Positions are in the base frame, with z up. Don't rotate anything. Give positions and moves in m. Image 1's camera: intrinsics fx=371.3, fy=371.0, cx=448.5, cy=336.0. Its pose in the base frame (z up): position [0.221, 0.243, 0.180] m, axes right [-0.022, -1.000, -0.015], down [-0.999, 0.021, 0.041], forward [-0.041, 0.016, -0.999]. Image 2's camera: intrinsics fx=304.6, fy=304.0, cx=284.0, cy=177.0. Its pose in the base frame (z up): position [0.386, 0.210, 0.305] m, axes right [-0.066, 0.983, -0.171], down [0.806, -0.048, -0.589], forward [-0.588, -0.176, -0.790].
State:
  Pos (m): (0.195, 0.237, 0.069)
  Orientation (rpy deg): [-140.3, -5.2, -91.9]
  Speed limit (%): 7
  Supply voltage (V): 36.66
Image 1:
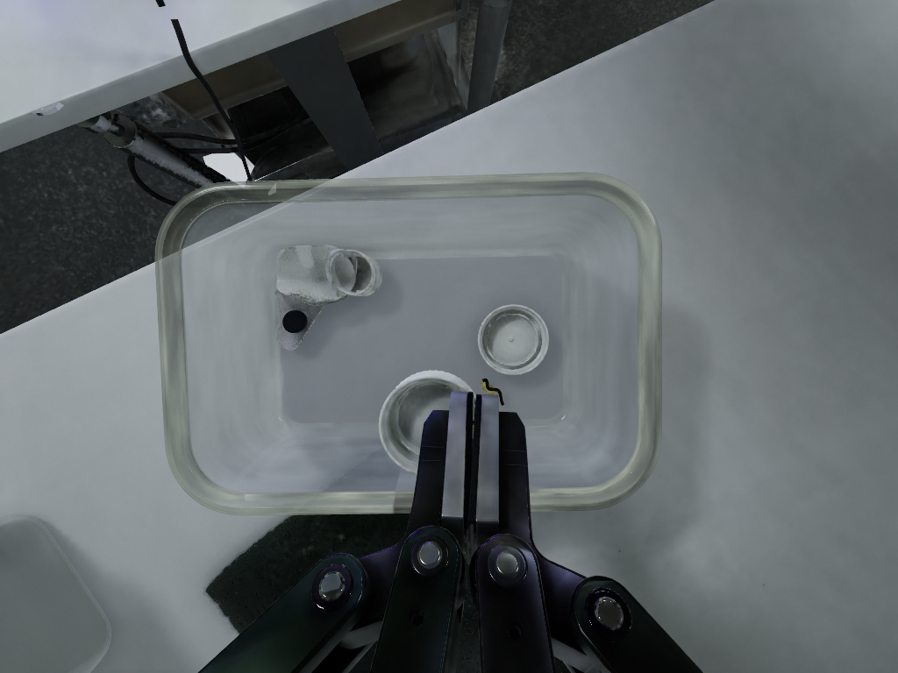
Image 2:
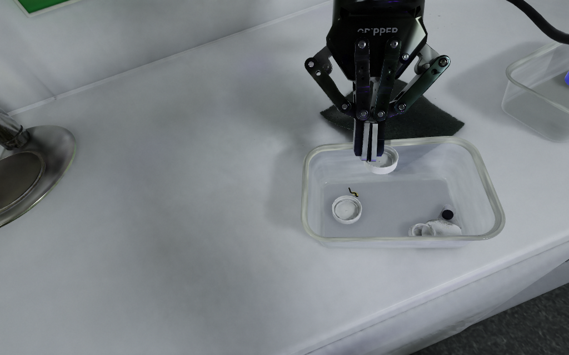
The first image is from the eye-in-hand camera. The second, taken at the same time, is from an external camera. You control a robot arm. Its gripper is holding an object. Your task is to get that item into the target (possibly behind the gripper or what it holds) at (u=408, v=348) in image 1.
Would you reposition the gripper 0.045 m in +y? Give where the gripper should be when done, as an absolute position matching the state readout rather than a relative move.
(0.195, 0.282, 0.069)
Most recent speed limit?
7%
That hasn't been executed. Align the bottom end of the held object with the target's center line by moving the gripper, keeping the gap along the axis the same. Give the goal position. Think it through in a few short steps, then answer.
Now at (0.195, 0.237, 0.069)
Move by (0.022, 0.009, 0.000)
x: 0.195 + 0.022 = 0.217
y: 0.237 + 0.009 = 0.246
z: 0.069 + 0.000 = 0.069
Final answer: (0.217, 0.246, 0.069)
